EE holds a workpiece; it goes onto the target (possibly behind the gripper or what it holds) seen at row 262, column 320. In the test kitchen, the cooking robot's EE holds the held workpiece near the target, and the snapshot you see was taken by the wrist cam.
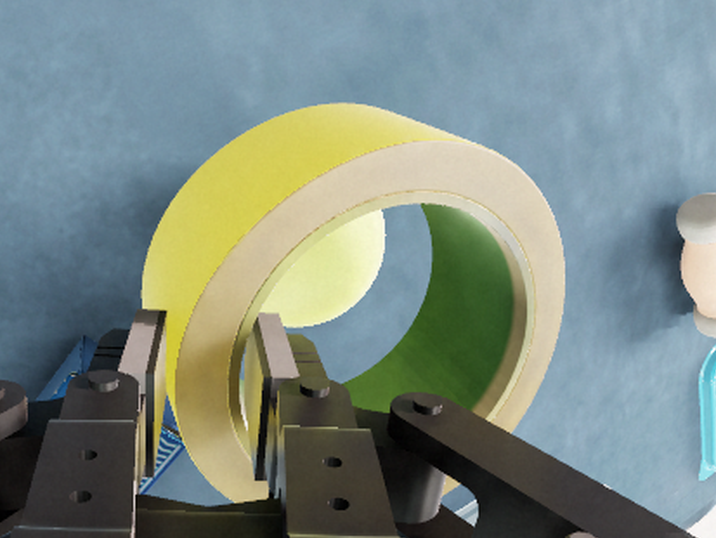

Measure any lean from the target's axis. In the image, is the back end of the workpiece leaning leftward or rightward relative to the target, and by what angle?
Rightward, 5°
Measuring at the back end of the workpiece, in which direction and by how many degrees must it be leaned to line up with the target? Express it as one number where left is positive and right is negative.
+5°
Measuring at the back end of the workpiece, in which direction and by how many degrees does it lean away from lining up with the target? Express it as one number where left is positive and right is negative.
-5°
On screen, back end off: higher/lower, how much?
Lower, 4°
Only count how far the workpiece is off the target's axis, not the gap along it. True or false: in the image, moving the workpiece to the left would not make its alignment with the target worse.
False
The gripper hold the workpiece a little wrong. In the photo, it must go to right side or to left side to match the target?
Right side
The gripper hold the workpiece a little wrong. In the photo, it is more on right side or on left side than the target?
Left side
